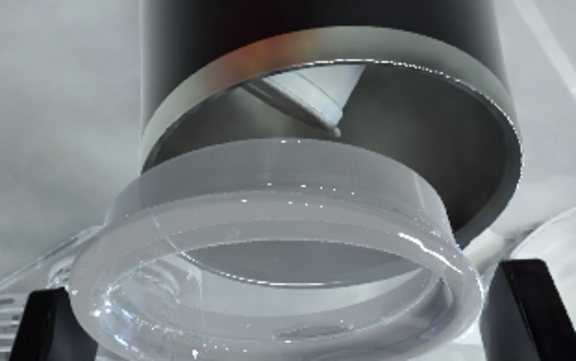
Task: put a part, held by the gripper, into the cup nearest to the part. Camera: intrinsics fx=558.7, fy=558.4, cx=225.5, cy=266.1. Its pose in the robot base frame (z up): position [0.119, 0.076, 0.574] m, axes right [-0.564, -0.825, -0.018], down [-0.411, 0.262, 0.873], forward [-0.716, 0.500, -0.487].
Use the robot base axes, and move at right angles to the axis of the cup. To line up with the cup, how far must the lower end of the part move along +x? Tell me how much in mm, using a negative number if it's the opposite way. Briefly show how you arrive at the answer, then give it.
Move right ≈ 10.7 mm, along [-0.44, -0.90, 0.00]
Move to the far side ≈ -3.5 mm, along [-0.90, 0.44, 0.00]
x: 10.7 × -0.44 + -3.5 × -0.9 = -1.6 mm
Answer: -1.6
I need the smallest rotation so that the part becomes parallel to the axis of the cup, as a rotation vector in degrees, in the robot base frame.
[0, 0, 0]
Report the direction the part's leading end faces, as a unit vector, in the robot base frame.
[0.00, 0.00, -1.00]
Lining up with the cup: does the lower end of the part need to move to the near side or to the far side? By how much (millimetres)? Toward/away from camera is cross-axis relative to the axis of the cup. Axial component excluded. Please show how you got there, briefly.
Leading end at (273, 250), cup at (321, 206)
Gap along the axis ≈ 8.2 mm
Pushed straight in, it lands at (272, 219)
Its miss has a component of 9.2 px to the far side
Scale that way ≈ 2.6 px/mm
Offset = 9.2 / 2.6 = 3.5 mm
Answer: 3.5 mm to the near side
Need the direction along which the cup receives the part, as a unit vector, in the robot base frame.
[0.00, 0.00, -1.00]
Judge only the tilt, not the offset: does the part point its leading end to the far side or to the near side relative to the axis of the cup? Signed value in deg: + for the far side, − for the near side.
0
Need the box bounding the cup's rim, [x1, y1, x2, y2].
[146, 67, 509, 286]
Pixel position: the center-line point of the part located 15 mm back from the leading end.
(275, 314)
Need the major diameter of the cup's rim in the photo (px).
365
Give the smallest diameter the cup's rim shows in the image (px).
215
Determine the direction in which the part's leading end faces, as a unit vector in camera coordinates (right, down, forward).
[0.02, -0.88, 0.48]
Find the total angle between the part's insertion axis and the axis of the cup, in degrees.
0
